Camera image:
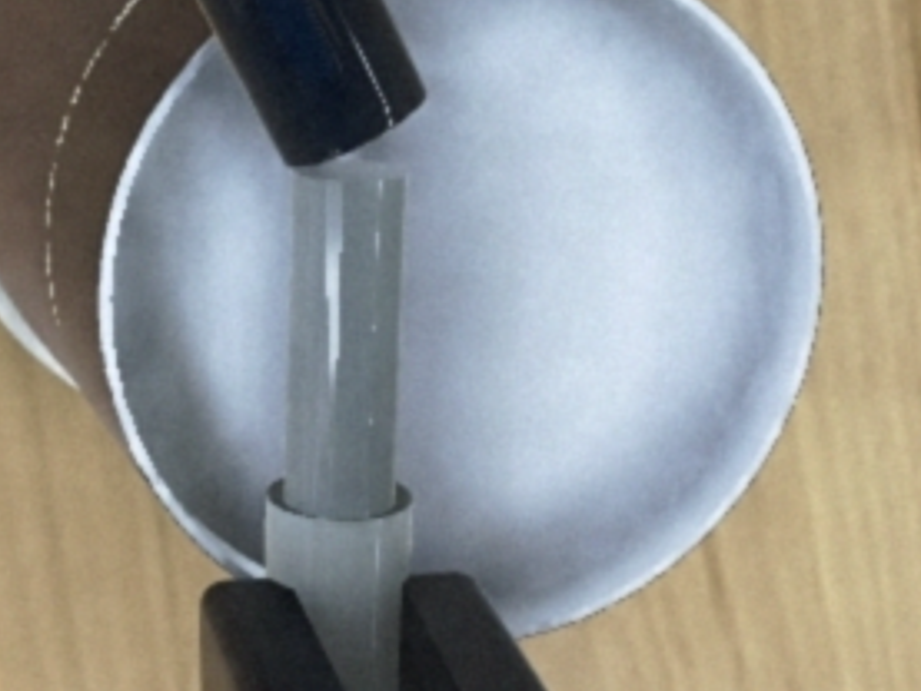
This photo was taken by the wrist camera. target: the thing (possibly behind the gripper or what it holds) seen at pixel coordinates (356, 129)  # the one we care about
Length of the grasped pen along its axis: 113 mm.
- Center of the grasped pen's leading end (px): (349, 170)
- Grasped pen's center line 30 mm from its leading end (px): (338, 533)
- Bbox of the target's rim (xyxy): [295, 96, 417, 163]
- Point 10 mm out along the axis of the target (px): (412, 241)
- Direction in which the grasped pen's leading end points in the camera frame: [0.01, -0.97, -0.25]
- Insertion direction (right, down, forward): [-0.47, -0.85, -0.25]
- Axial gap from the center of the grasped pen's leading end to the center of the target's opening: 2.6 mm
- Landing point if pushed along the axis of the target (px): (334, 140)
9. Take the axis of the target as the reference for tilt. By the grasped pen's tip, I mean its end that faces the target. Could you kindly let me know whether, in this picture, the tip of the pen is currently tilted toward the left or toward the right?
The tip is tilted toward the right.
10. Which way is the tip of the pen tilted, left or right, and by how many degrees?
Right, 28.1 degrees
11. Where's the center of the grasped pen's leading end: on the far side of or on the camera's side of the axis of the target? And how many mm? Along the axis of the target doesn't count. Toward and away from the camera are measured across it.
Far side, 0.1 mm
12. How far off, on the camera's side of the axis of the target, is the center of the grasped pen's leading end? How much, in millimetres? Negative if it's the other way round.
-0.1
